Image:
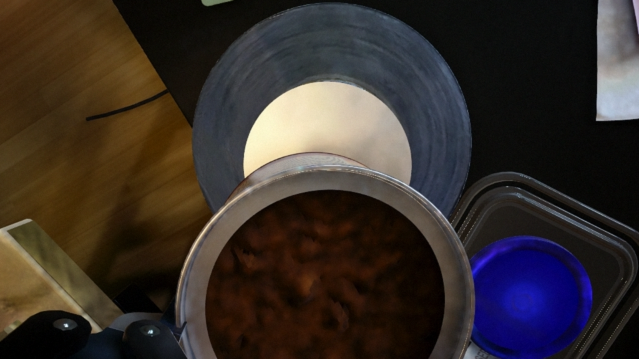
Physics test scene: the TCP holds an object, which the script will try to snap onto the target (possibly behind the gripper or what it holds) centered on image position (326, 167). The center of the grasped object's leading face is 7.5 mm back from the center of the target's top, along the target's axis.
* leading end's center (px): x=313, y=251
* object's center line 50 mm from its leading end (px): x=325, y=298
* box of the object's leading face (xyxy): [212, 152, 411, 345]
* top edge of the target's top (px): x=326, y=80
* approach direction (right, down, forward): [0.06, -0.18, 0.98]
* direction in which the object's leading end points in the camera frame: [-0.09, -0.13, 0.99]
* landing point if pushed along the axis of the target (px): x=315, y=245

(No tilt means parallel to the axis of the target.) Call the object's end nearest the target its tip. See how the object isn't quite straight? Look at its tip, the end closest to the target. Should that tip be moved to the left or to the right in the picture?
Right

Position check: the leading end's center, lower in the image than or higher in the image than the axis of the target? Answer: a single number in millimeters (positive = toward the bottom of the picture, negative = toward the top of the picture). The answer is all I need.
35.0

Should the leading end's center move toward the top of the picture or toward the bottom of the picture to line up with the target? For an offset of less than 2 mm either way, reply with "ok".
up

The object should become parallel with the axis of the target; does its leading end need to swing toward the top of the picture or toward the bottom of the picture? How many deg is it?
up, 3 deg

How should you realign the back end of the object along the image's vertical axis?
Tilt it down
